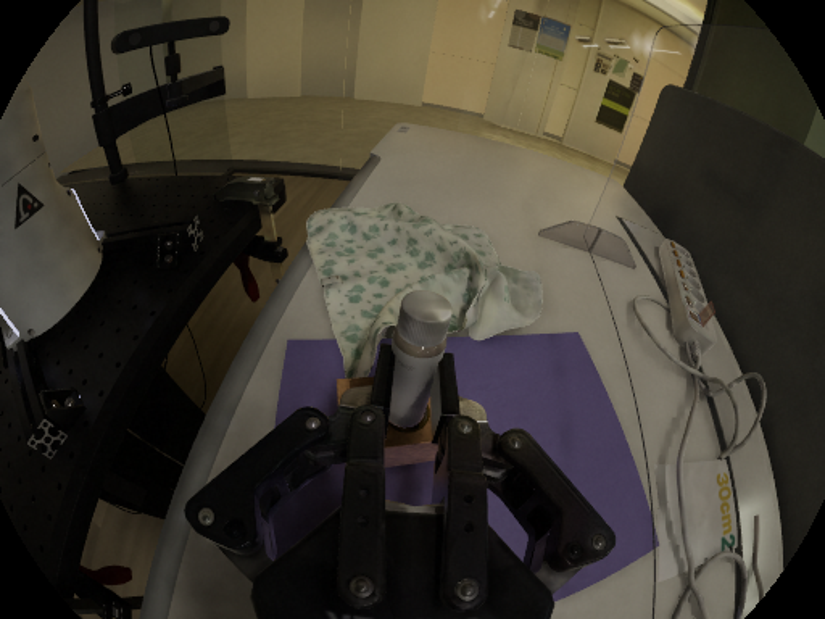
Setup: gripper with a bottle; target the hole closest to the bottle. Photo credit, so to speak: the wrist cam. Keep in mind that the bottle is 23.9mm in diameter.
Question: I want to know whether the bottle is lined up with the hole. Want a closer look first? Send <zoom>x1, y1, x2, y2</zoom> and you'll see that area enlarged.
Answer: <zoom>330, 310, 530, 510</zoom>
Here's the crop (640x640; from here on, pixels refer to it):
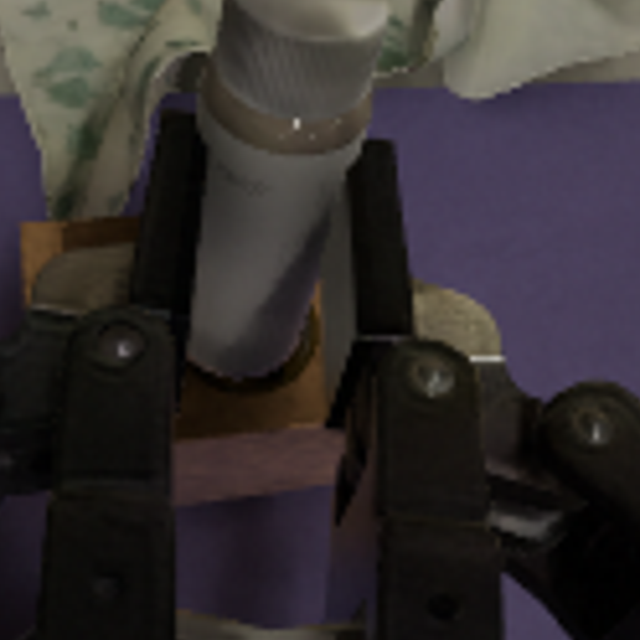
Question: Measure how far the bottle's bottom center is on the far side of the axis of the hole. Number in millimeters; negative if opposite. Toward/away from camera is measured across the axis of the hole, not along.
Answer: -8.8
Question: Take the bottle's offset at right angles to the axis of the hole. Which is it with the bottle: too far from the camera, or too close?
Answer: Too close to the camera, 8.8 mm.
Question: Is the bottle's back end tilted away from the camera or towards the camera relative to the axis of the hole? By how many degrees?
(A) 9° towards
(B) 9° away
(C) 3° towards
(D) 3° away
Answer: B
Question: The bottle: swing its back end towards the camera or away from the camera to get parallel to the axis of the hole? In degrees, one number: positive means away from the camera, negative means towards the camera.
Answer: -9
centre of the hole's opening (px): x=245, y=325
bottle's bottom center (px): x=233, y=325
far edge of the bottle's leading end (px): x=247, y=275
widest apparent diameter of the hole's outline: 134 px
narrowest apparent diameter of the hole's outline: 119 px
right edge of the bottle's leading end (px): x=297, y=340
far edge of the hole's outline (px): x=259, y=269
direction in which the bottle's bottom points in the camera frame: [-0.14, 0.77, 0.62]
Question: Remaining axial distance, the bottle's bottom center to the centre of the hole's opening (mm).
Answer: Can't tell exactly from this far: about 13 to 35 mm. A closer look would help.
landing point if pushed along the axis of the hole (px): x=224, y=362
